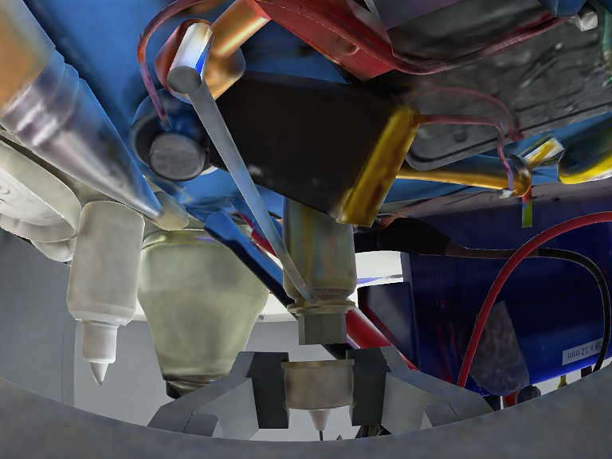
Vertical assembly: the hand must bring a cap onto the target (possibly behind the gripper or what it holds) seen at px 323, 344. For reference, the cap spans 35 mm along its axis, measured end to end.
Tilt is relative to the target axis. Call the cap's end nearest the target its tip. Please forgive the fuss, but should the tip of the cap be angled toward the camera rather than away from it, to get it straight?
Yes

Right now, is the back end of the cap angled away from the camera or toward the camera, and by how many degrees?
Toward the camera, 4 degrees

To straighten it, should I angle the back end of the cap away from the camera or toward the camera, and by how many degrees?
Away from the camera, 4 degrees

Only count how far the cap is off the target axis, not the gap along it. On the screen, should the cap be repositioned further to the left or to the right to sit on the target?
It should be repositioned further to the right.

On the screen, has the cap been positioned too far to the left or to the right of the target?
It has been positioned too far to the left.

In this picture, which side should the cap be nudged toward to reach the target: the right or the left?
It should be nudged toward the right.
